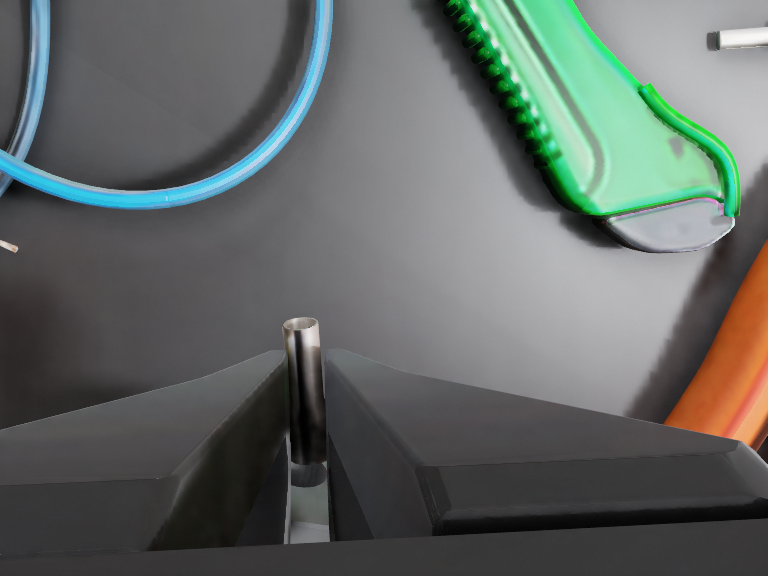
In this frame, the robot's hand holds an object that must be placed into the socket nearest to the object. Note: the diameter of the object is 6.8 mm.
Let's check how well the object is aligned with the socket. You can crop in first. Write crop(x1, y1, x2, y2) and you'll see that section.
crop(130, 206, 500, 576)
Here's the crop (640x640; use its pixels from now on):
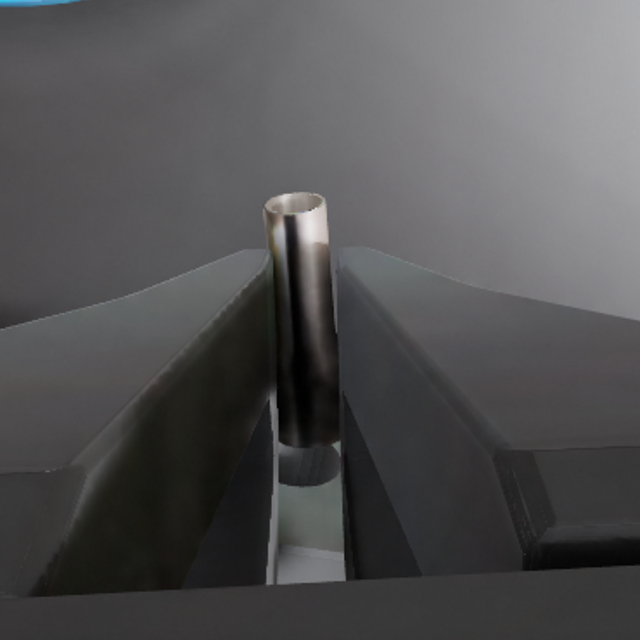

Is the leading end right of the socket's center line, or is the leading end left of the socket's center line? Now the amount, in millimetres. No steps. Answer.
1.1 mm right

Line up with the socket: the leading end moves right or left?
left

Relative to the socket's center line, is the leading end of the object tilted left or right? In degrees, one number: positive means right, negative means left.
15

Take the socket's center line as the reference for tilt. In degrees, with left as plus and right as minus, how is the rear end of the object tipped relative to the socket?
+15°

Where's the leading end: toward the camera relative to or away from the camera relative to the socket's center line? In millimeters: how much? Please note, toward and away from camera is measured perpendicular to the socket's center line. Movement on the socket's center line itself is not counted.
6.4 mm toward

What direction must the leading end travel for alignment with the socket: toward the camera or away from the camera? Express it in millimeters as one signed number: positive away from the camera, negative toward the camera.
6.4

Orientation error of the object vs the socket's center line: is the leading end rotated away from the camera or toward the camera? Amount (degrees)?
2° toward
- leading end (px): [312, 427]
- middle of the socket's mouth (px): [294, 456]
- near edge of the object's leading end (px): [307, 448]
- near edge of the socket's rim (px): [287, 485]
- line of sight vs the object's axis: 60°
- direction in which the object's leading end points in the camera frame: [0.04, 0.95, 0.32]
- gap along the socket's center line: 7.7 mm
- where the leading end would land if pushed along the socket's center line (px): [296, 500]
